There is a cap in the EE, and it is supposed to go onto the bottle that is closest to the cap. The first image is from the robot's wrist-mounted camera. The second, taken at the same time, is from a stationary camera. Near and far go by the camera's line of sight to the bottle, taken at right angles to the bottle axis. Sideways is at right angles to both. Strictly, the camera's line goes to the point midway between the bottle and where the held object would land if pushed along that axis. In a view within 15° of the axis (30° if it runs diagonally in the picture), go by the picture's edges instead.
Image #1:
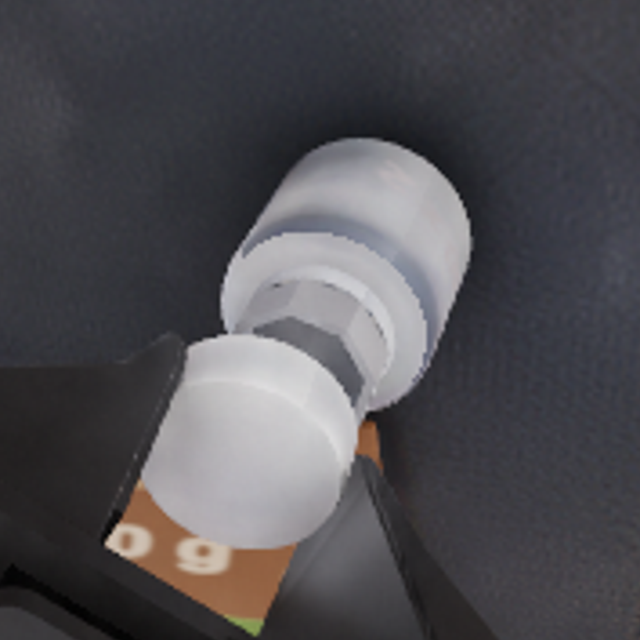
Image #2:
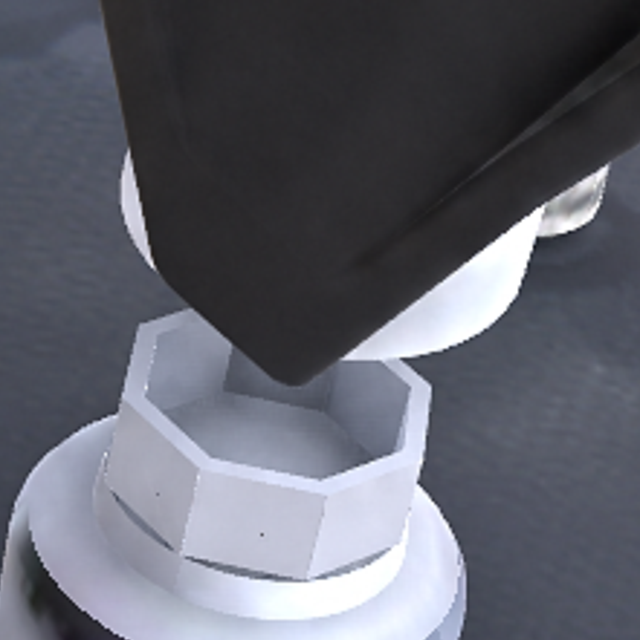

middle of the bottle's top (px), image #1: (297, 376)
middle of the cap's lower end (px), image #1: (255, 416)
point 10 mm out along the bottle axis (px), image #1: (274, 418)
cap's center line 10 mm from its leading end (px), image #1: (238, 464)
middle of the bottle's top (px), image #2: (280, 391)
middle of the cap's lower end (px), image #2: (321, 236)
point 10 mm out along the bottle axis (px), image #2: (308, 272)
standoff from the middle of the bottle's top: 11.6 mm
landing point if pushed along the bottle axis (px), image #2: (288, 373)
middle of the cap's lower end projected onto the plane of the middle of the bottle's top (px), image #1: (283, 367)
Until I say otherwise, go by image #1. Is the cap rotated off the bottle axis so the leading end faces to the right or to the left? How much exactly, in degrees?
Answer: left, 6°
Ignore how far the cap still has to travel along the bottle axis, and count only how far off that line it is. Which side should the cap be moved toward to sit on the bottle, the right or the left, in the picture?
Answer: right
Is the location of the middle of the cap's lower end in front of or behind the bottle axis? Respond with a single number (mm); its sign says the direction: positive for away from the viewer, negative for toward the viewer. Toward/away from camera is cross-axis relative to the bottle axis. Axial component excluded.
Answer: 0.0
